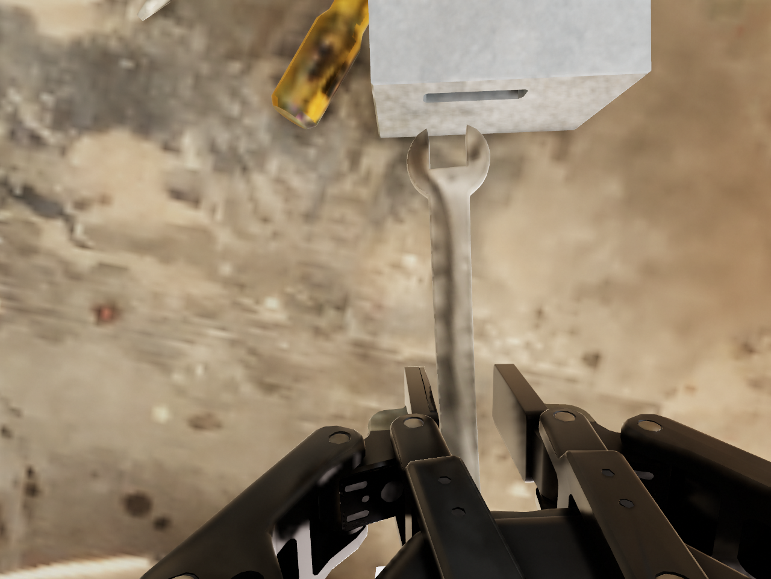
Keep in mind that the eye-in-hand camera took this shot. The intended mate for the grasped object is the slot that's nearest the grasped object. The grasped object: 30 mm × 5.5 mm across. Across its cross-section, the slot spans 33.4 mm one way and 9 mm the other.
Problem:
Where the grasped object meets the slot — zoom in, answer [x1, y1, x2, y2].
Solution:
[240, 0, 710, 470]
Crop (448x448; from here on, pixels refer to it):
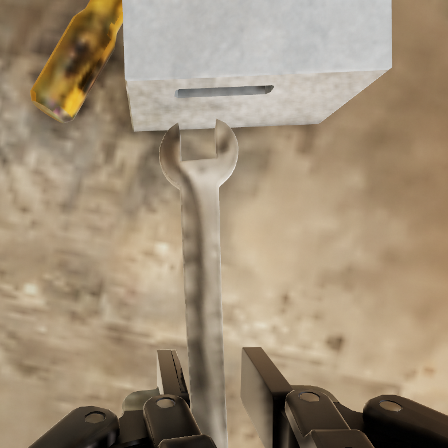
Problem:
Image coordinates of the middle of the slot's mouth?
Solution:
[223, 91]
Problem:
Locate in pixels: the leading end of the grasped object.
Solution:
[197, 122]
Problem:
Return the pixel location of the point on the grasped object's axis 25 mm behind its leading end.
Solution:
[200, 185]
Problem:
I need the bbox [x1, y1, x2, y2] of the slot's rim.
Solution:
[174, 85, 273, 97]
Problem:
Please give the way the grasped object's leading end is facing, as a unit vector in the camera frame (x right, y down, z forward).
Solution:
[-0.03, -0.99, 0.14]
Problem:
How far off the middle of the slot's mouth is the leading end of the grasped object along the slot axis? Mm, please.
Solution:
5 mm
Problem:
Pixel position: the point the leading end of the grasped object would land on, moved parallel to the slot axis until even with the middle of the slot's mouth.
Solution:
[196, 109]
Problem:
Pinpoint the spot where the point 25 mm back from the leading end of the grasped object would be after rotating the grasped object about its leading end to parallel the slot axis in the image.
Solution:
[199, 188]
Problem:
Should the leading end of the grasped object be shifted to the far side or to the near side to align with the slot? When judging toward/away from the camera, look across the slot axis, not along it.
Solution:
Near side
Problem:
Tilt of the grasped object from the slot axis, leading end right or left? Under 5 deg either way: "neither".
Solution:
neither
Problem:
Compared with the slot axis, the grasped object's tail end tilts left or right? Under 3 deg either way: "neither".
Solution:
neither
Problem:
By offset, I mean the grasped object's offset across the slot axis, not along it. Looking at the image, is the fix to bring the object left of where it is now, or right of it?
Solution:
The fix is to bring it right.
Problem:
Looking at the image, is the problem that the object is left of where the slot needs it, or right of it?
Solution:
It's left of it.
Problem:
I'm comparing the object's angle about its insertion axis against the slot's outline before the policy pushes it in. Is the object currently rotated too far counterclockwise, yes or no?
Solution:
Yes.
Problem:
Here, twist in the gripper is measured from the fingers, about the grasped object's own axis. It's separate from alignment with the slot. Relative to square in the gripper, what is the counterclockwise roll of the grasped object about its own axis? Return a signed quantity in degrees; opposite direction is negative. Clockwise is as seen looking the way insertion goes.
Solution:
10
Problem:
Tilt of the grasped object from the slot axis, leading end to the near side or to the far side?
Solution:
Far side
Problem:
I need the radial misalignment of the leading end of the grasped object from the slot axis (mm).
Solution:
20
